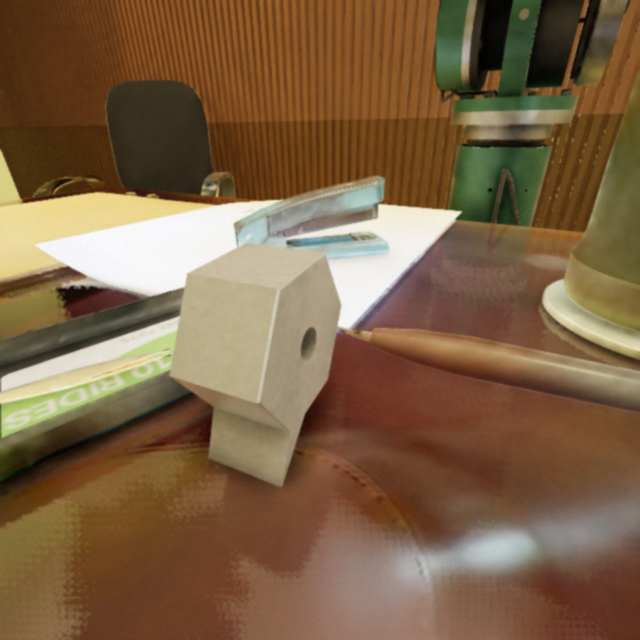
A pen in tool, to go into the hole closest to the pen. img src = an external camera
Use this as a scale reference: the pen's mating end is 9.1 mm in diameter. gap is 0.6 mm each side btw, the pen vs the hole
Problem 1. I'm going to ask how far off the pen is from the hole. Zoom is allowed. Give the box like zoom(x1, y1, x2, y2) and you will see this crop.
zoom(260, 240, 450, 430)
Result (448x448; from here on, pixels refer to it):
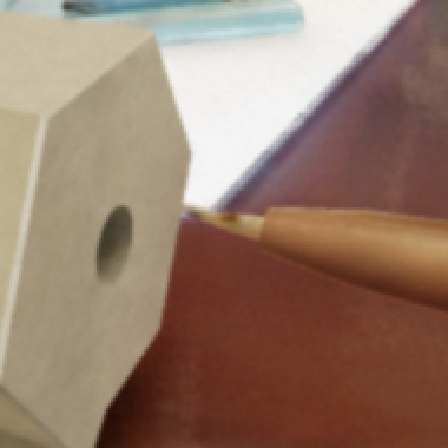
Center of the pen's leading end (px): (201,216)
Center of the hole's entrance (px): (115,245)
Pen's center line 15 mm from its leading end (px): (320,240)
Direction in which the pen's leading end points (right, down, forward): [-0.91, -0.18, 0.38]
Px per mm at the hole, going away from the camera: 3.2
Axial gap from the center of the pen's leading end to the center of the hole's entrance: 8 mm
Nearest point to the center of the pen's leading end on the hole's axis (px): (176,259)
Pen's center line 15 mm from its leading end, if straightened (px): (320,240)
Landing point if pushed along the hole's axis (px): (143,204)
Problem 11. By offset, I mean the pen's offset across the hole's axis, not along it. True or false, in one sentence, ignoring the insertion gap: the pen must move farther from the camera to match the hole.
False, it must not move farther from the camera.
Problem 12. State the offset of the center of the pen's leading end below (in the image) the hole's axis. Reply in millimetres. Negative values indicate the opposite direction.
-6
